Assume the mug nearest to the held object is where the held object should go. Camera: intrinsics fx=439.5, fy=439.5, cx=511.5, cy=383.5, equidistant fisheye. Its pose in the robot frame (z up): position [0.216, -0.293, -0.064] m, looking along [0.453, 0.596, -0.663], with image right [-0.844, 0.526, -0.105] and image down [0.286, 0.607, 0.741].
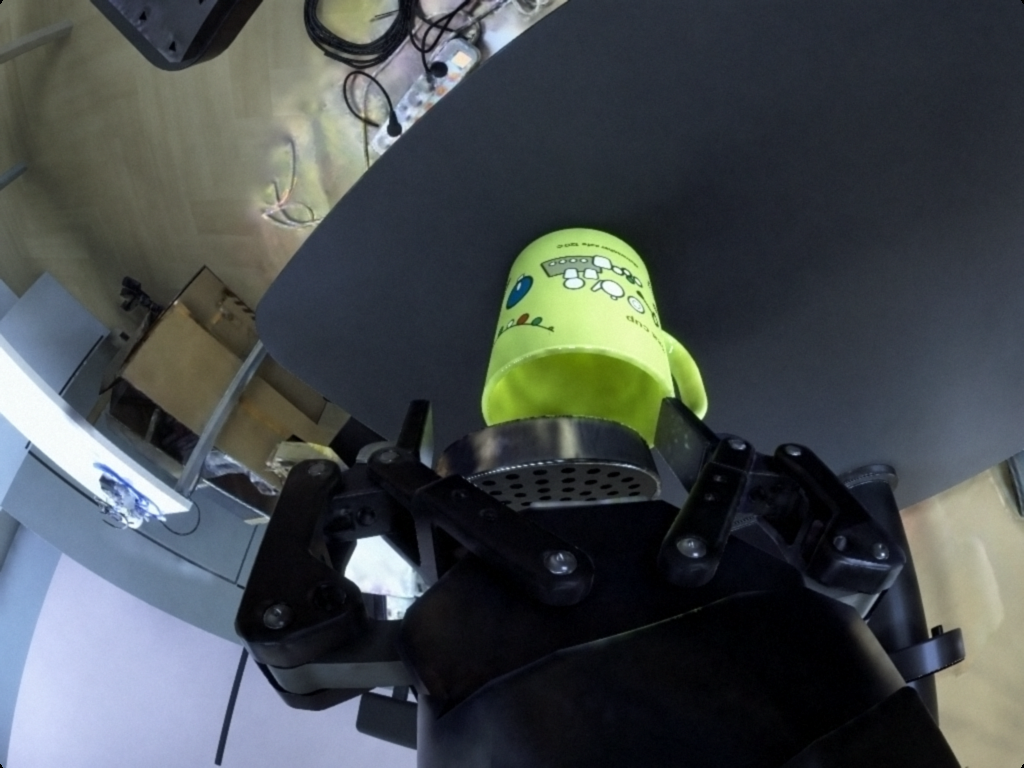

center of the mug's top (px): (579, 418)
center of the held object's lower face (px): (543, 466)
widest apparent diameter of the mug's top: 195 px
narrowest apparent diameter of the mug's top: 122 px
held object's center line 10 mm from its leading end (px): (545, 489)
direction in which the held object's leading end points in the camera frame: [-0.06, -0.83, 0.56]
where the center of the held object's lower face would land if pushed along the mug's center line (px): (546, 416)
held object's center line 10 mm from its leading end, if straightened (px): (541, 488)
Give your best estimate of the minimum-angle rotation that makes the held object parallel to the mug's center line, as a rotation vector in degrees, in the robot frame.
[12, 4, 0]
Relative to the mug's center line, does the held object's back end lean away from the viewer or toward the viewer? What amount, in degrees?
8.3° away
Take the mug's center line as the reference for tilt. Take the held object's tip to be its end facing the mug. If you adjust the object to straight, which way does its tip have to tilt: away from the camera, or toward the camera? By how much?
Away from the camera, 8.3 degrees
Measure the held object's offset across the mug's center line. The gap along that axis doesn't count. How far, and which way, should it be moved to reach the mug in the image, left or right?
14.2 mm right
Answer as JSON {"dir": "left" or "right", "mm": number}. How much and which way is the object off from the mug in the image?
{"dir": "left", "mm": 14.2}
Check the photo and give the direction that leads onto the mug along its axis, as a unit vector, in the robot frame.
[0.00, 0.00, -1.00]
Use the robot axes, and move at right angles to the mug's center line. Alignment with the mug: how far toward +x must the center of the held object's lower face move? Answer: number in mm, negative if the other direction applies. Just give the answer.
-12.2
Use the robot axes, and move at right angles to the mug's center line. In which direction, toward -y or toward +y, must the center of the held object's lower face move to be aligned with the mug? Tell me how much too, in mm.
7.3 mm +y
